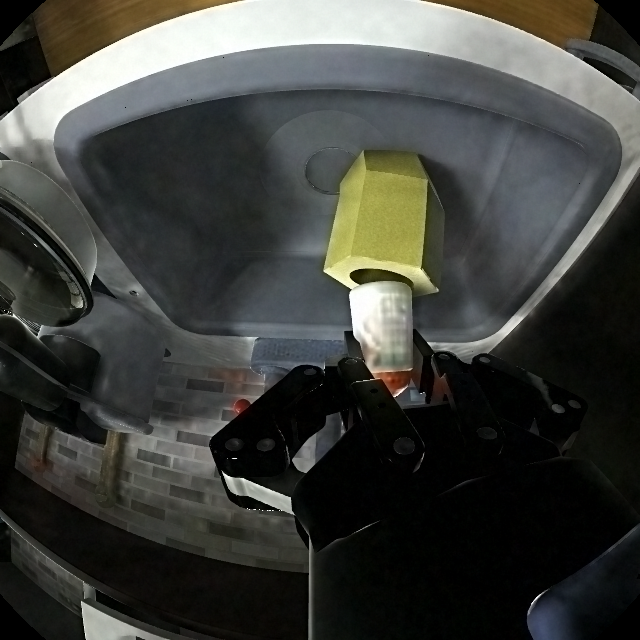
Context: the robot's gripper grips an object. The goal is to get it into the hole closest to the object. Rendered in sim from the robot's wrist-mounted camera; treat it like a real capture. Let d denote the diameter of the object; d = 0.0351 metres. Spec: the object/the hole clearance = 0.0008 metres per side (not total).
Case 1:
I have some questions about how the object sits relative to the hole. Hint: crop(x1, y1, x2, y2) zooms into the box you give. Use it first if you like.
crop(270, 210, 470, 410)
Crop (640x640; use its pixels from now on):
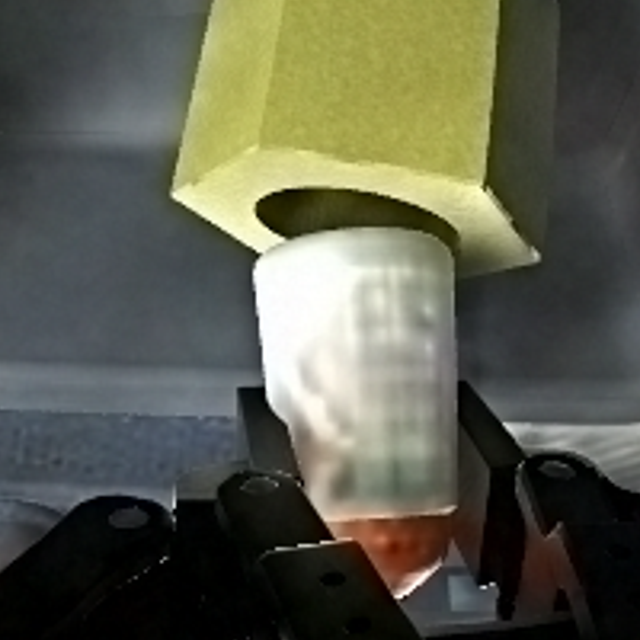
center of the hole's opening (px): (357, 228)
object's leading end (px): (352, 252)
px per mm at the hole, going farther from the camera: 1.8
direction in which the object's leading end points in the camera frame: [-0.03, -0.98, 0.17]
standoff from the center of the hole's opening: 3.8 mm
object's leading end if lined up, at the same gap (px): (353, 248)
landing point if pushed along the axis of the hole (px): (355, 232)

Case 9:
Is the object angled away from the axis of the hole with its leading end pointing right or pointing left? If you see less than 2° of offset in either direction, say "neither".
left

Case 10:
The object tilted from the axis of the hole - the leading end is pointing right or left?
left
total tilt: 14°
